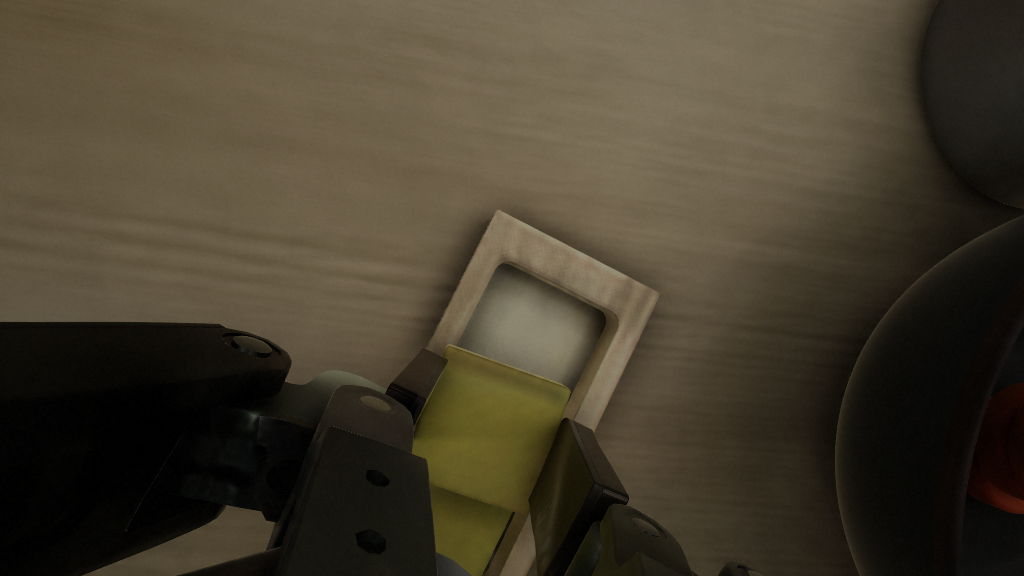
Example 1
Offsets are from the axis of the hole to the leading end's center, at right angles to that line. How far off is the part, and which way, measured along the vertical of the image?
17 mm toward the bottom
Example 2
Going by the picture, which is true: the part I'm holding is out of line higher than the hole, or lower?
lower
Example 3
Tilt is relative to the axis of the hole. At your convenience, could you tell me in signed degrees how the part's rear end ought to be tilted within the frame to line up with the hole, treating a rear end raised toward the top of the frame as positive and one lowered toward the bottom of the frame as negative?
-5°
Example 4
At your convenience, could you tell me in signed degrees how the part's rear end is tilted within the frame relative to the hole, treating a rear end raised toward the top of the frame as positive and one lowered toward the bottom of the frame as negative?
+5°
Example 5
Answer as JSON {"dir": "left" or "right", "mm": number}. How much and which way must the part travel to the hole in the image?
{"dir": "right", "mm": 14}
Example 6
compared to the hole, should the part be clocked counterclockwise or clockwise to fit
clockwise
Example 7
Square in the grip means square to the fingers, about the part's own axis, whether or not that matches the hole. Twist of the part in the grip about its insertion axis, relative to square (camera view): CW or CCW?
CCW
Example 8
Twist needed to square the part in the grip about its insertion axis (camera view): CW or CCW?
CW
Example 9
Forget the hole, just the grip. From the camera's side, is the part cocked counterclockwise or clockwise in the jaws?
counterclockwise
